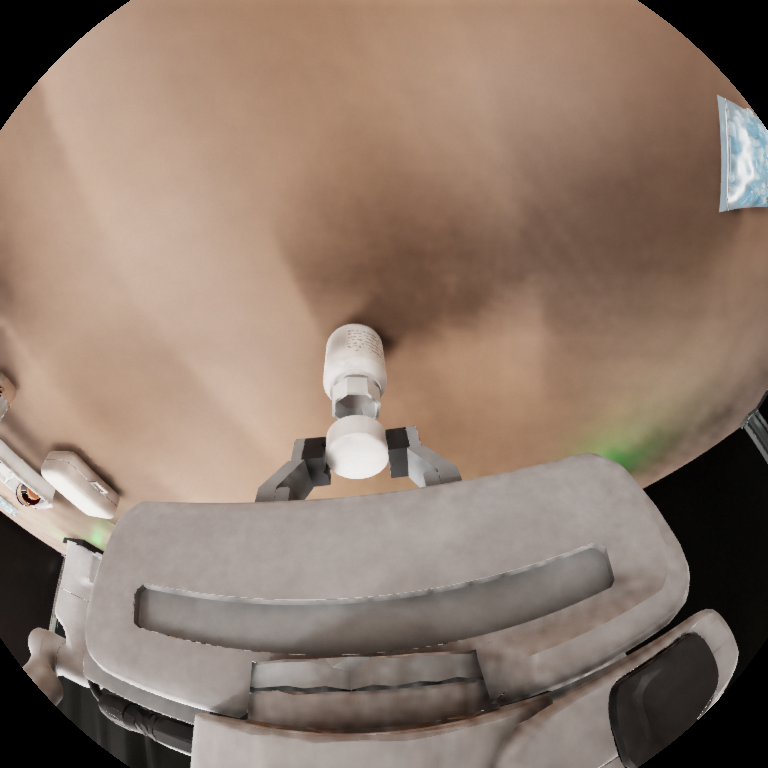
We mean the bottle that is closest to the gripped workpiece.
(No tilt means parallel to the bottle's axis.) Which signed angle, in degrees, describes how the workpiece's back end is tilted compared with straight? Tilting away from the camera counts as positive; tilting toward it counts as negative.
-10°
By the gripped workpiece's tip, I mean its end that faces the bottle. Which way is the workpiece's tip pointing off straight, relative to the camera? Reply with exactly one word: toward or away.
away
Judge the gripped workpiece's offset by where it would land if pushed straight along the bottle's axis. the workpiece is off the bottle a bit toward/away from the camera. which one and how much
away, 13 mm
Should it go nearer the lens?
Yes
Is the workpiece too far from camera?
Yes
